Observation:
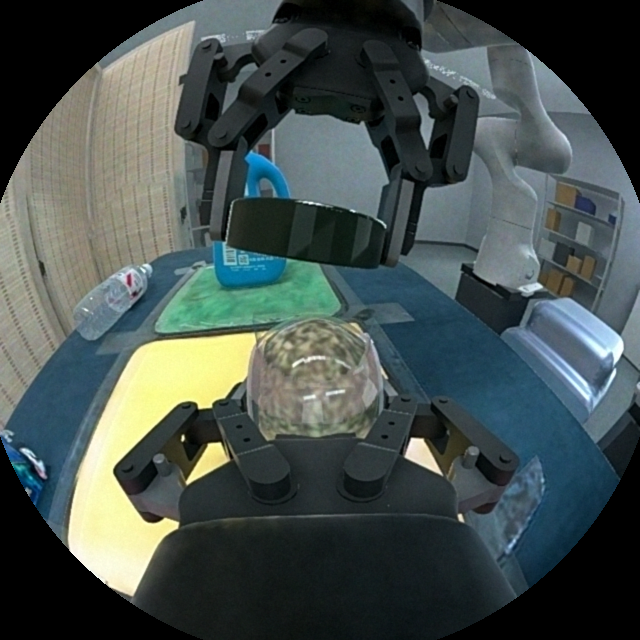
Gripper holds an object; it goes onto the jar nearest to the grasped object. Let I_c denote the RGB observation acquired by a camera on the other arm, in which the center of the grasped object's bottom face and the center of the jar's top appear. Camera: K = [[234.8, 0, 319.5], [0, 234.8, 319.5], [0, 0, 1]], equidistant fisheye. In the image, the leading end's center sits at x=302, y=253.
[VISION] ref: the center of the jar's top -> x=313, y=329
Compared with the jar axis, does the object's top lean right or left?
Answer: Right
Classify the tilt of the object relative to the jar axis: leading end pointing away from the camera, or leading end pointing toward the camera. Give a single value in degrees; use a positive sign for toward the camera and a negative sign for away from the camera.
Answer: 11
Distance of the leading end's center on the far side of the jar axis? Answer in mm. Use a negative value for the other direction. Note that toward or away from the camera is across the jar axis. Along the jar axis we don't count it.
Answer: -2.3
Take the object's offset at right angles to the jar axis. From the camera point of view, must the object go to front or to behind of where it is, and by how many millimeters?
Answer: To behind, 2.3 mm
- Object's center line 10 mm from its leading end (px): x=306, y=230
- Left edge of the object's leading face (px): x=229, y=244
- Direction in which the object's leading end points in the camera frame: [-0.17, 0.93, 0.34]
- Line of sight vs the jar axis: 56°
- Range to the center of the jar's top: 12.1 cm
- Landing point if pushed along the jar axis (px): x=305, y=332
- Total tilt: 15°
